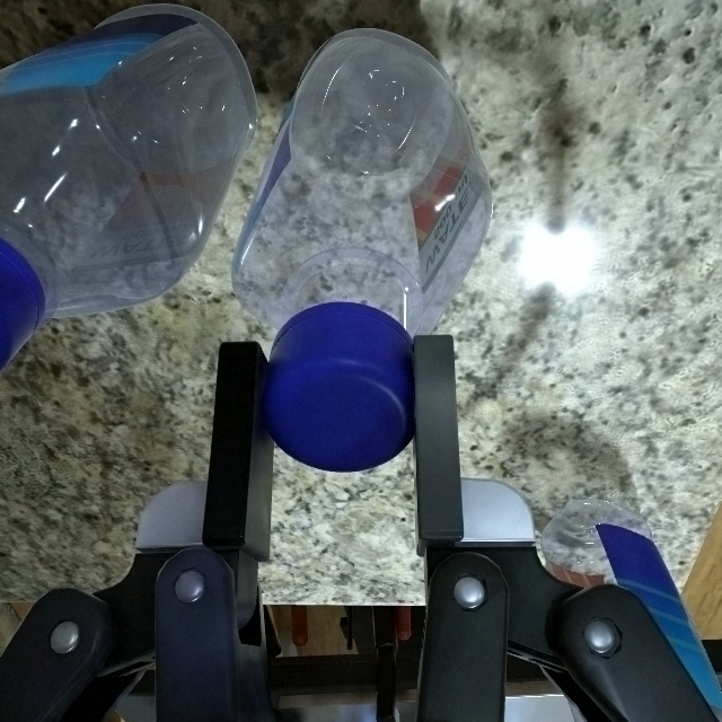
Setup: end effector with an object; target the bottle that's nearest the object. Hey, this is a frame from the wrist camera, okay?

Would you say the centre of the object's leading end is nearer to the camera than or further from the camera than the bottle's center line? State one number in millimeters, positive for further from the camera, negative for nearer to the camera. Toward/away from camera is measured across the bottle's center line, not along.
2
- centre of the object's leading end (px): (344, 363)
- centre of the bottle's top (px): (348, 349)
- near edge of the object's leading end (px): (350, 300)
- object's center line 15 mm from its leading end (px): (340, 412)
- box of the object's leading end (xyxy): [270, 300, 417, 417]
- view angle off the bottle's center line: 37 deg
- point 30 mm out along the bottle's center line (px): (338, 454)
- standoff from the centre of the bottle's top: 2 mm
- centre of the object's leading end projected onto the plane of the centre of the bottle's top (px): (345, 358)
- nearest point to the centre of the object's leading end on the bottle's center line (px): (347, 355)
